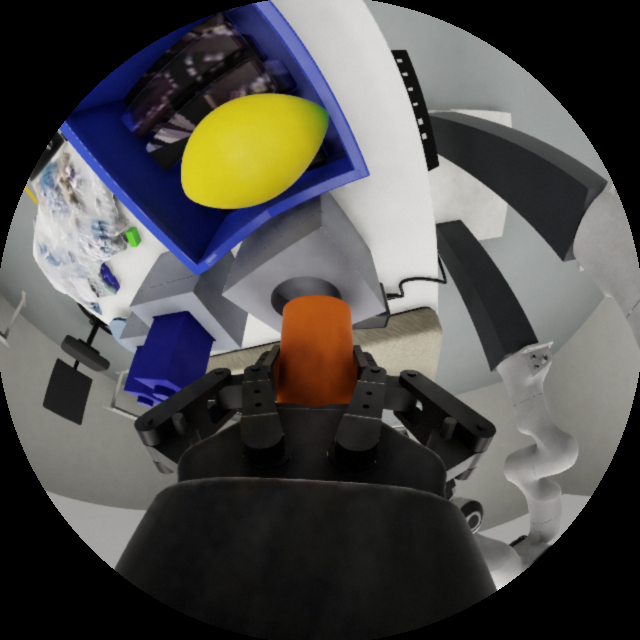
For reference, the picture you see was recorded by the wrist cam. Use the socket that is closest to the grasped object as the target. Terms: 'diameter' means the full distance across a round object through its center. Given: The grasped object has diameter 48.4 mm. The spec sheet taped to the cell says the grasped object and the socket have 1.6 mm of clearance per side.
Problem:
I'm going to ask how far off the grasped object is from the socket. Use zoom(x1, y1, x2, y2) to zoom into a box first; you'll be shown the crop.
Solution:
zoom(200, 240, 390, 430)
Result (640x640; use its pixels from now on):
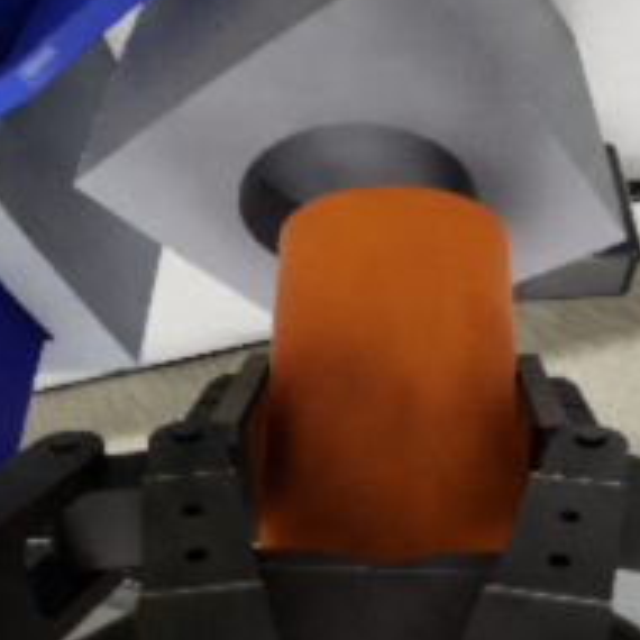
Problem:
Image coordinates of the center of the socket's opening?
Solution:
[358, 211]
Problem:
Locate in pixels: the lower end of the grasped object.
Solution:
[394, 242]
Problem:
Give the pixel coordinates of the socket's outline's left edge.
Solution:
[239, 209]
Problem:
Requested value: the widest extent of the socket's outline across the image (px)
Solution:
239 px
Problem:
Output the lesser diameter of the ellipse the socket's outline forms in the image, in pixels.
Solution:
155 px
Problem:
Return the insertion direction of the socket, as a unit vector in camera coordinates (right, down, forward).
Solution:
[-0.01, -0.81, 0.58]
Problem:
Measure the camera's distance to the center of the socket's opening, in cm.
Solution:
16.5 cm
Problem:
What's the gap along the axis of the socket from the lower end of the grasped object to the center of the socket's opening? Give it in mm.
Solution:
9.1 mm
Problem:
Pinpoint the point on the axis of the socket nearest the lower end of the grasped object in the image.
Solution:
[356, 243]
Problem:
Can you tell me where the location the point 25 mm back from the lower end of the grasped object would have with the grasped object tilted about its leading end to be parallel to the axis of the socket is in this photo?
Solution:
[395, 346]
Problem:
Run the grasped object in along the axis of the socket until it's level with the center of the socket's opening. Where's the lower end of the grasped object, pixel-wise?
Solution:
[394, 209]
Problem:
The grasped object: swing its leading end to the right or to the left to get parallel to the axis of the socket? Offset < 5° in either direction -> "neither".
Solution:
neither
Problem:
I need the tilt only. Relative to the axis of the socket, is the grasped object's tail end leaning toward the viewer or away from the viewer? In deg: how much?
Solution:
away, 10°
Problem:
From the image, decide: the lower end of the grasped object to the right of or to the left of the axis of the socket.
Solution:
right
